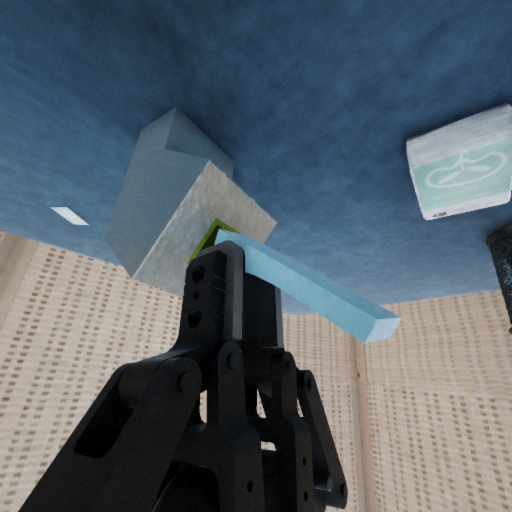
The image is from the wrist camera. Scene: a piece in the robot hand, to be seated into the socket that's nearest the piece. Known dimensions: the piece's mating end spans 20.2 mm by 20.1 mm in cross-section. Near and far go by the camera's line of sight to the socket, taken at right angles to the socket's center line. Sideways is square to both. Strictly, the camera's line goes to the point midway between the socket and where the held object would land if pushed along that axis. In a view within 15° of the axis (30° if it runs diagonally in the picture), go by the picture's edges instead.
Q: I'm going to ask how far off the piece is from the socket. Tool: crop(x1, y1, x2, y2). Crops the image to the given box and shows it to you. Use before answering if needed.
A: crop(100, 120, 370, 390)
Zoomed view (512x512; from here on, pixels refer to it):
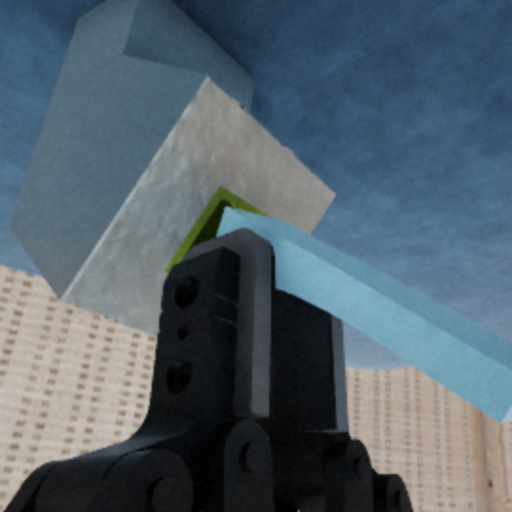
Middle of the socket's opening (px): (231, 249)
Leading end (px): (243, 247)
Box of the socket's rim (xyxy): [175, 192, 280, 301]
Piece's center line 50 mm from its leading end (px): (398, 339)
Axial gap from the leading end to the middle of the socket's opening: 11.8 mm
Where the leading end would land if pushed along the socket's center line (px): (219, 231)
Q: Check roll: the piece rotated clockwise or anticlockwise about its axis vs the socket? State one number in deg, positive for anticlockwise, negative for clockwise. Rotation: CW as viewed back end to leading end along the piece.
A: 14
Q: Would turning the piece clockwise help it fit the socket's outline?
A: Yes.
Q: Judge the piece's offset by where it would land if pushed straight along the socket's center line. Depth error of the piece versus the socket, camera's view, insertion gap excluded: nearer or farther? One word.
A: nearer
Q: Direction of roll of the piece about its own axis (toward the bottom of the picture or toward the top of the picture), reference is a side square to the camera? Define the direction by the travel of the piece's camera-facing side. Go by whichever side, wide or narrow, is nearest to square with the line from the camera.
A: Down
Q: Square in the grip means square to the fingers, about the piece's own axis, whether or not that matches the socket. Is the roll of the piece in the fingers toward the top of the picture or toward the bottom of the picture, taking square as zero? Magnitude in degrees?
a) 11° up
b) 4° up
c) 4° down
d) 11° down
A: d
